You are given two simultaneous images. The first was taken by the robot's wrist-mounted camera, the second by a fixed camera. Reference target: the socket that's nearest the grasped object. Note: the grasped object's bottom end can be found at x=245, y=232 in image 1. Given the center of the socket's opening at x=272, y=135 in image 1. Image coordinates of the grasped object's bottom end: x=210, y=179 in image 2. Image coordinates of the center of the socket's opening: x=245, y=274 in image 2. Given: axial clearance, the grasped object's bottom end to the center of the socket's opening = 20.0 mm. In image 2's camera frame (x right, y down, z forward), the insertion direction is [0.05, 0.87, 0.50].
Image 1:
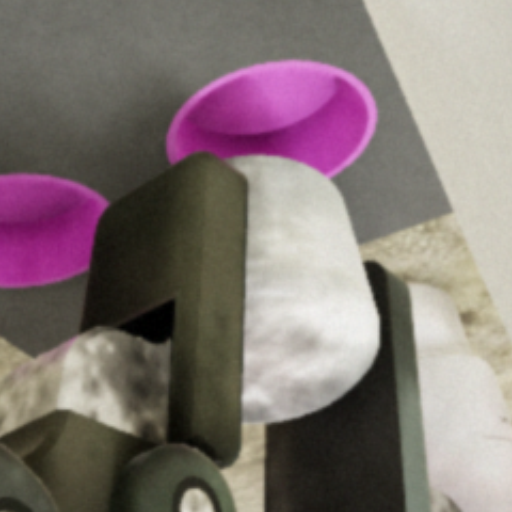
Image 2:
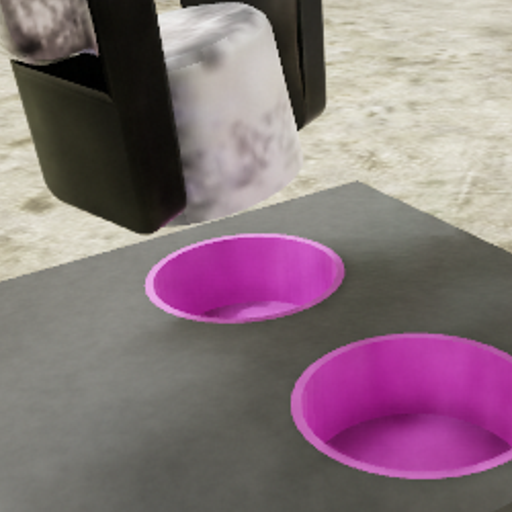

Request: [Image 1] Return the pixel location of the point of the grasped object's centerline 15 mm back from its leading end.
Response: x=260, y=318
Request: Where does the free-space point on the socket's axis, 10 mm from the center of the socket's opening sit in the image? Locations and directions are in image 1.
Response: x=284, y=186
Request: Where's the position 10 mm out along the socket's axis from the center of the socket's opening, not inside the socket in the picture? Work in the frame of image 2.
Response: x=239, y=218
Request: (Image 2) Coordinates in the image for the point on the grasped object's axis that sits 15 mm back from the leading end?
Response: x=180, y=83
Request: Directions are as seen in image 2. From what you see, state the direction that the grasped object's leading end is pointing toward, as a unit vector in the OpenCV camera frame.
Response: [0.22, 0.81, 0.54]
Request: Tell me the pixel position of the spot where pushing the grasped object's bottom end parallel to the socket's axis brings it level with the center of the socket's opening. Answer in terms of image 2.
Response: x=223, y=297
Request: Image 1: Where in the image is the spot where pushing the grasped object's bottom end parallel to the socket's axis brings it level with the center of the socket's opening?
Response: x=224, y=124
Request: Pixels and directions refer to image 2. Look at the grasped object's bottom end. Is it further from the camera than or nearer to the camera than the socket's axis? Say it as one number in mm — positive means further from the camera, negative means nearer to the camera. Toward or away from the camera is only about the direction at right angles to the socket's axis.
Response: -8
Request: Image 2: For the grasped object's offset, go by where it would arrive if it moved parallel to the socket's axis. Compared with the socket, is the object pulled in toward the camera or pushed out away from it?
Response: Pulled in
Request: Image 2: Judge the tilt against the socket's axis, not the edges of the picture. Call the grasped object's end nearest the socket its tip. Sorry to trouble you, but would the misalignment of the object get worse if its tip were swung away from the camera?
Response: Yes
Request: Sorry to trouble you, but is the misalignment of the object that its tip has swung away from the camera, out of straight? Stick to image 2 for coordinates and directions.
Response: Yes
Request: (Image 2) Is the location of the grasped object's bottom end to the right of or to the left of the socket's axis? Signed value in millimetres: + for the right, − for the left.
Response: -4
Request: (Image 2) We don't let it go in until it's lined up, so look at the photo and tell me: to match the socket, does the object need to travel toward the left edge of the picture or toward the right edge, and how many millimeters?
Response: Toward the right edge, 4 mm
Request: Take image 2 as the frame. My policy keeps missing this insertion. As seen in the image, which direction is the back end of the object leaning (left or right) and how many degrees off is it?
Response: Left, 10.4 degrees
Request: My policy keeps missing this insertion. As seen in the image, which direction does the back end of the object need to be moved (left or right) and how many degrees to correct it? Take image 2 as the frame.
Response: Right, 10.4 degrees
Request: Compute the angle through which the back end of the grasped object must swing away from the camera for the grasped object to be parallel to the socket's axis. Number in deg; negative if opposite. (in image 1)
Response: 10.7
